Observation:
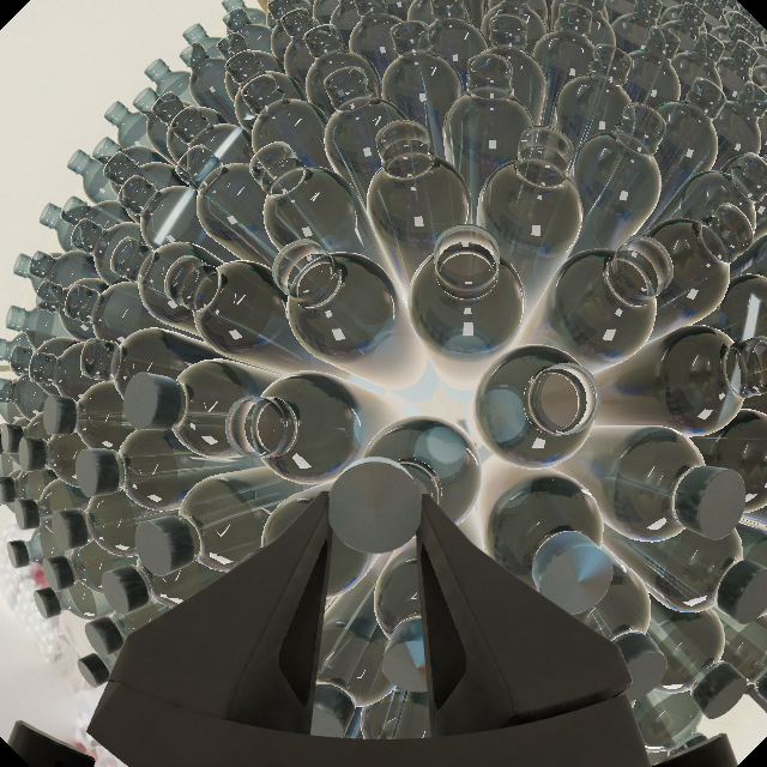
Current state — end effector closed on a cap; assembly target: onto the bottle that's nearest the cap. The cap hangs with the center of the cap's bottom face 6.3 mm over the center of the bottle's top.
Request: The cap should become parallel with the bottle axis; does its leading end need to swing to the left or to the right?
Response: Right

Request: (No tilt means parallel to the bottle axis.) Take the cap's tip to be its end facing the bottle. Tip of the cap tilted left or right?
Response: Left

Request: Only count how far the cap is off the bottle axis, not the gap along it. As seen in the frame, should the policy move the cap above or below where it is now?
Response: Below
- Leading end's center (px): (375, 498)
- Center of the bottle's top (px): (400, 500)
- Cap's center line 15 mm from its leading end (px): (375, 508)
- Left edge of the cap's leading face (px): (333, 497)
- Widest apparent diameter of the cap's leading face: 84 px
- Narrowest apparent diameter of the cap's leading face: 80 px
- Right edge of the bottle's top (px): (436, 501)
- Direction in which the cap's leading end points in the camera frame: [-0.02, 0.12, 0.99]
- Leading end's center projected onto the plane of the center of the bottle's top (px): (379, 494)
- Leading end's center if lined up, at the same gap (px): (397, 504)
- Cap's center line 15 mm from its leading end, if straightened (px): (363, 507)
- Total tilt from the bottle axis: 13°
